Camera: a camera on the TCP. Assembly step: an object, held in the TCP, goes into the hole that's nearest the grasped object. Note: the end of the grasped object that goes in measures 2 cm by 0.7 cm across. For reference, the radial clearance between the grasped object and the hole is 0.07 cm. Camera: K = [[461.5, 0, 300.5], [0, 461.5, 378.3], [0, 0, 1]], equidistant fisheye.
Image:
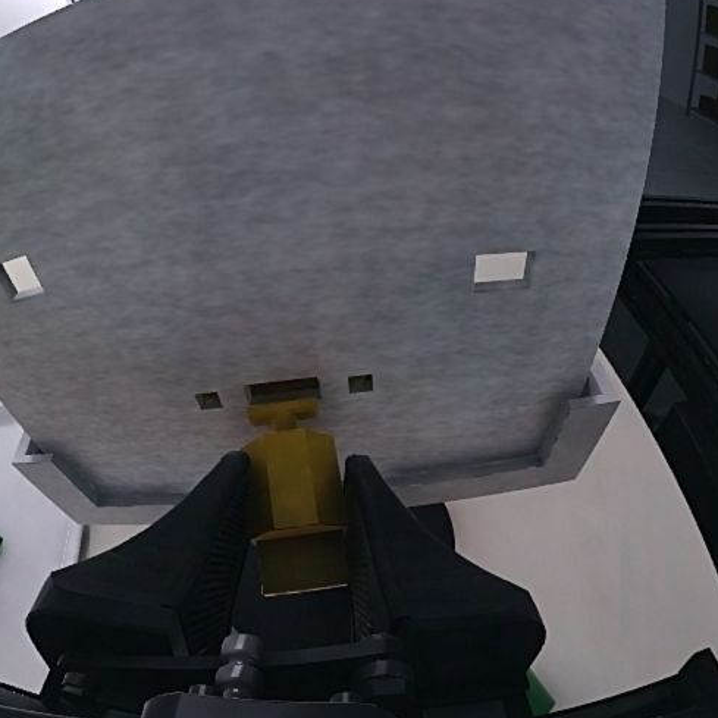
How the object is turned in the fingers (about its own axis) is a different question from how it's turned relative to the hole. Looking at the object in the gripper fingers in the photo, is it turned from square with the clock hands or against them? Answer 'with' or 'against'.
against

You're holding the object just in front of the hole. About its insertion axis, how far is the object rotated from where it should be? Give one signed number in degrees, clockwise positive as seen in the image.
+4°

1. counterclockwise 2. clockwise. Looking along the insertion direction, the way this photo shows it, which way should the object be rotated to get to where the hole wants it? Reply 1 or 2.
1

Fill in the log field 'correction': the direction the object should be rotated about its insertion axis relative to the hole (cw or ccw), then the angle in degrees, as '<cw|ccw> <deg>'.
ccw 4

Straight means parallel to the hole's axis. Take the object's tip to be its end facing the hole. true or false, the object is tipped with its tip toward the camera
true

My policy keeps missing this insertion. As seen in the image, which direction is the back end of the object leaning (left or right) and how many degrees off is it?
Right, 8 degrees

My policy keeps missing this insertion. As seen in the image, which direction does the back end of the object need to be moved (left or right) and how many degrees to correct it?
Left, 8 degrees
